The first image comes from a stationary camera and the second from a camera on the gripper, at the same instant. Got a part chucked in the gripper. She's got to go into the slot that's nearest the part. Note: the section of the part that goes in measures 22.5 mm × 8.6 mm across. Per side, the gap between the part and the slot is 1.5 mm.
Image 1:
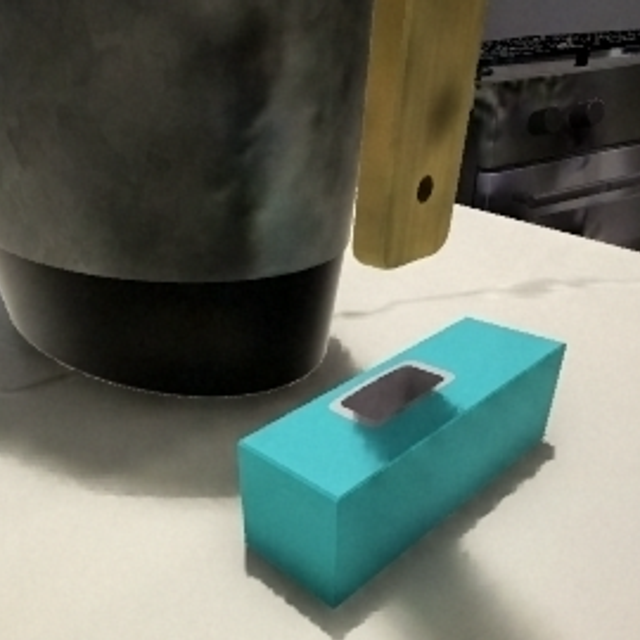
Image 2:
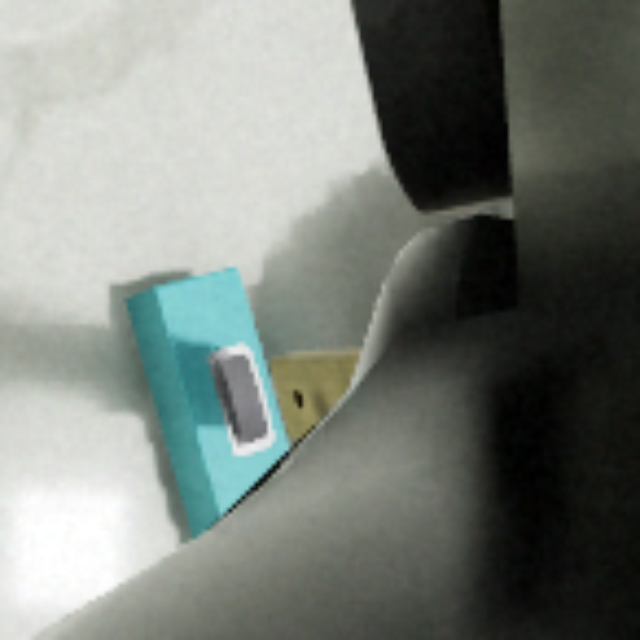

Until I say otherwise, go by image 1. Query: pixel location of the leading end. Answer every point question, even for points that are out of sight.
[397, 260]
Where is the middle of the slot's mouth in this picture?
[392, 390]
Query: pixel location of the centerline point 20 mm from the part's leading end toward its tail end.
[410, 152]
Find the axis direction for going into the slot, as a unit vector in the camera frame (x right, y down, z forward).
[0.09, 0.84, 0.54]
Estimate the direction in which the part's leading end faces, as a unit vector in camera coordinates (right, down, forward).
[0.04, 0.85, 0.52]
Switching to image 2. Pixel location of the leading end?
[289, 394]
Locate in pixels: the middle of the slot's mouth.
[242, 399]
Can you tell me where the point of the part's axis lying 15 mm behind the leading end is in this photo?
[314, 394]
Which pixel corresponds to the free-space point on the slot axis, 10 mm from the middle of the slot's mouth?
[256, 397]
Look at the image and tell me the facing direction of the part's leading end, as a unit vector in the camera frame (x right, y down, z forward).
[-0.40, 0.01, 0.92]
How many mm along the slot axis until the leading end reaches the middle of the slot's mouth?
29.2 mm
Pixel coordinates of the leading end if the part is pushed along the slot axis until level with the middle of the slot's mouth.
[247, 399]
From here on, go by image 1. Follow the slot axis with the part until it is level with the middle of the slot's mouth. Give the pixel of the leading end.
[387, 387]
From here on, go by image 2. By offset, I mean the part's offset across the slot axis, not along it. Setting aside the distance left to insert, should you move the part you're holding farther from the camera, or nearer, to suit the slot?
Nearer
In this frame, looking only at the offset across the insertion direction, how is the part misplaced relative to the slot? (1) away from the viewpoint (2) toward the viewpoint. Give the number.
1
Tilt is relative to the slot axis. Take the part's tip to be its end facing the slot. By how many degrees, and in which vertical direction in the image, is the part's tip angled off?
3° up
